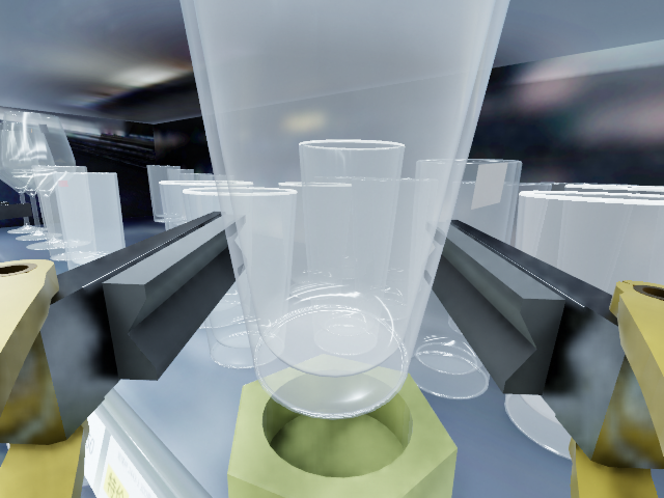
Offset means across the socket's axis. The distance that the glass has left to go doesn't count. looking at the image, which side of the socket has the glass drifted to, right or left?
left

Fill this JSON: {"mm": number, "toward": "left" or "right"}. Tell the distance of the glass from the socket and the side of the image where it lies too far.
{"mm": 3, "toward": "left"}

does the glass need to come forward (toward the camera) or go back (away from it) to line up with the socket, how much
back, 6 mm

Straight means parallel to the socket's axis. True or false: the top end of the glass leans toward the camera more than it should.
True
